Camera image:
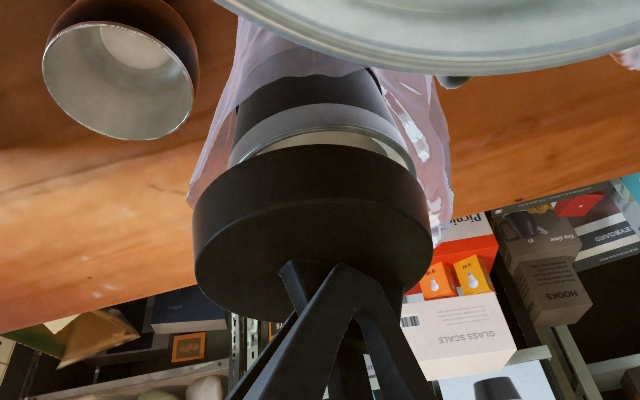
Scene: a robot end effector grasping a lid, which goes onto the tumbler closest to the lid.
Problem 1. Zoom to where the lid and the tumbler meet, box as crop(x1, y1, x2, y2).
crop(140, 30, 510, 400)
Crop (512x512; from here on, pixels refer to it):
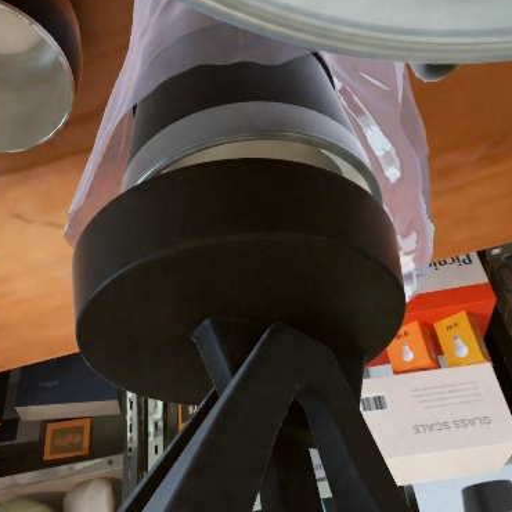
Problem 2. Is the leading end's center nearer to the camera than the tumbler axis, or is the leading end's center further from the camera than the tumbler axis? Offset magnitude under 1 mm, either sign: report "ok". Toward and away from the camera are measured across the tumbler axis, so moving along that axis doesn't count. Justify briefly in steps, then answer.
Leading end at [237, 274], tumbler at [252, 236]
Gap along the axis ≈ 16.8 mm
Pushed straight on, it lands at [231, 220]
Its miss has a component of 18.5 px nearer to the camera
Scale that way ≈ 2.49 px/mm
Offset = 18.5 / 2.49 = 7.4 mm
So: Nearer
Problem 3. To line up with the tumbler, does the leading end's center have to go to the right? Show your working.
Leading end at [237, 274], tumbler at [252, 236]
Gap along the axis ≈ 16.8 mm
Pushed straight on, it lands at [231, 220]
Its miss has a component of 18.8 px to the left
Scale that way ≈ 3.89 px/mm
Offset = 18.8 / 3.89 = 4.8 mm
So: Yes
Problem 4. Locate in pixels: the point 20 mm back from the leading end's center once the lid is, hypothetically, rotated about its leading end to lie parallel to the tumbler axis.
[245, 350]
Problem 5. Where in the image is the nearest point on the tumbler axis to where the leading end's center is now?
[259, 289]
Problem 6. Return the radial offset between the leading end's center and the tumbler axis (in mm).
8.8 mm
